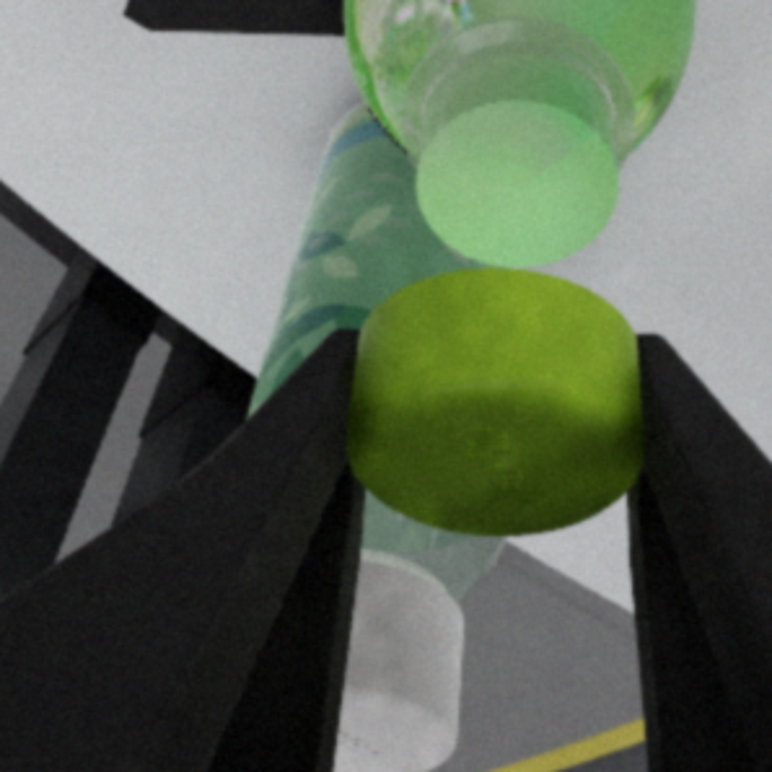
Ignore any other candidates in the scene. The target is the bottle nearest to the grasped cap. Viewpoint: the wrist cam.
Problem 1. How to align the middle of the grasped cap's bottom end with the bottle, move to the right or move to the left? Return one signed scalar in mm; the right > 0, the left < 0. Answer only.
2.0

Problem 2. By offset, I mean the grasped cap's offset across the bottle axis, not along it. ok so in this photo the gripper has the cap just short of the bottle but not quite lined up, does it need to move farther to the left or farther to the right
farther to the right

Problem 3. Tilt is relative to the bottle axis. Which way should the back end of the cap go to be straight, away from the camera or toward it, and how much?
Toward the camera, 8 degrees.

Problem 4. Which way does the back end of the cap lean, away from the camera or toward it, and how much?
Away from the camera, 8 degrees.

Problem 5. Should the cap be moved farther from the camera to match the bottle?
No

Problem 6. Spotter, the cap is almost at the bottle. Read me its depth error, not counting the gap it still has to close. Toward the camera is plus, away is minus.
-4.3 mm

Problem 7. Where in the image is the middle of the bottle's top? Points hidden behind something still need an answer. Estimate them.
(517, 189)

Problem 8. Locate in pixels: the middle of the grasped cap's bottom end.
(498, 364)

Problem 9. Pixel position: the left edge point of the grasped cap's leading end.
(357, 358)

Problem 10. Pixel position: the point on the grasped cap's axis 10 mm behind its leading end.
(495, 440)

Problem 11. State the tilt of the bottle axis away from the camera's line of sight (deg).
34 deg

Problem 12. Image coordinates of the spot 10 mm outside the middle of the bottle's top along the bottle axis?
(517, 236)

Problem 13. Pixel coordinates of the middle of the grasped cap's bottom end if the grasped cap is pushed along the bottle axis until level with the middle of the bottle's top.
(501, 216)
